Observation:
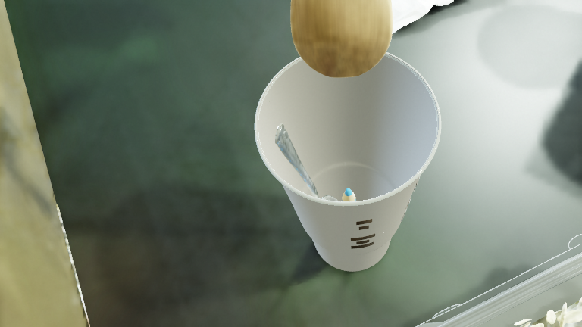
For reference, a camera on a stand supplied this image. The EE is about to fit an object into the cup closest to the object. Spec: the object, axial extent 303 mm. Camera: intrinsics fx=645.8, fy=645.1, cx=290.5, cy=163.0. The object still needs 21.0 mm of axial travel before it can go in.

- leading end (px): (343, 74)
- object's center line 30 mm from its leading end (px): (341, 31)
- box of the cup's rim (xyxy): [257, 47, 436, 201]
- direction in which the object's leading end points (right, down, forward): [0.09, 0.57, 0.81]
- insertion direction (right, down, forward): [0.10, 0.46, 0.88]
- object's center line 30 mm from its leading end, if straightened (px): (341, 37)
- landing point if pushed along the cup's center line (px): (344, 97)
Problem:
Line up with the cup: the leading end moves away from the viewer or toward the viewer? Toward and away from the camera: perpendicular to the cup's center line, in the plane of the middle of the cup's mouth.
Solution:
toward
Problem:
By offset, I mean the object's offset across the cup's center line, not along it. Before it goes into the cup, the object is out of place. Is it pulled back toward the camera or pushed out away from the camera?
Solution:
Pushed out
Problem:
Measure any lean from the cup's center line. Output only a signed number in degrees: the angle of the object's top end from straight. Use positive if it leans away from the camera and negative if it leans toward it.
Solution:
8
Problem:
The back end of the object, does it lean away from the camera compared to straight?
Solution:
Yes
